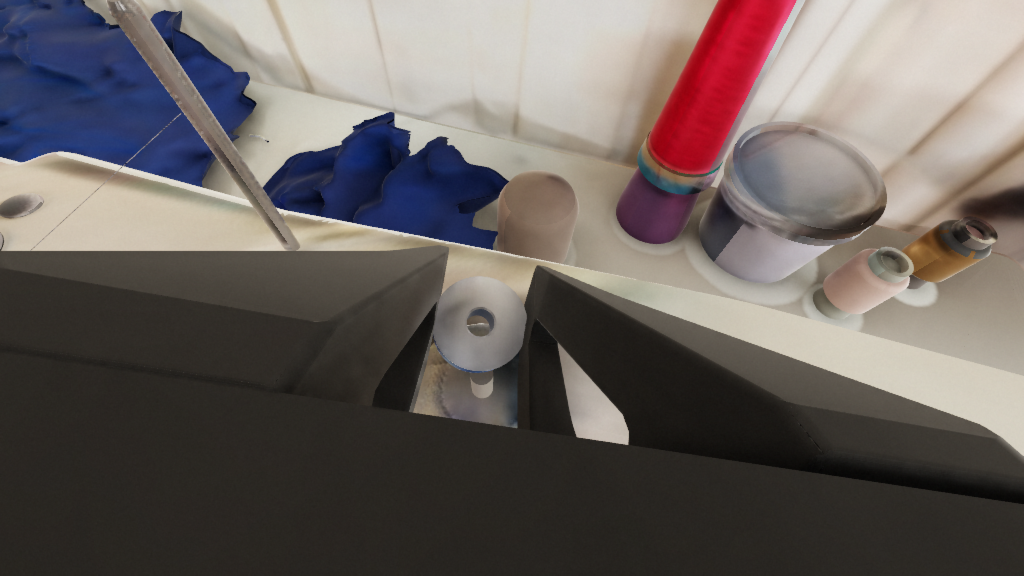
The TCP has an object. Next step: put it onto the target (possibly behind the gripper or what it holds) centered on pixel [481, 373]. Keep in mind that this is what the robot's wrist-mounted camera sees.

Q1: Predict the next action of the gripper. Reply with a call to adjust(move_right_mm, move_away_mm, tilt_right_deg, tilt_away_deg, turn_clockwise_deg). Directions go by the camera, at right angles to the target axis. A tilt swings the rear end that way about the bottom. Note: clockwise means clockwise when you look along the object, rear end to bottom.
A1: adjust(0.4, -9.4, -6, 16, 0)
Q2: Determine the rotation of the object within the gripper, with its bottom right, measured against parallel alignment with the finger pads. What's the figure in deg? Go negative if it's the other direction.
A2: 0
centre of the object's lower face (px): [476, 328]
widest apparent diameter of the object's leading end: 88 px
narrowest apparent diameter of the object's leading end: 87 px
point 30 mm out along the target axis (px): [478, 321]
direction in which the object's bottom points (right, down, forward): [-0.17, 0.23, 0.96]
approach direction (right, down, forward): [-0.04, 0.48, 0.87]
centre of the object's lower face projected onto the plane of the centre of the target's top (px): [477, 337]
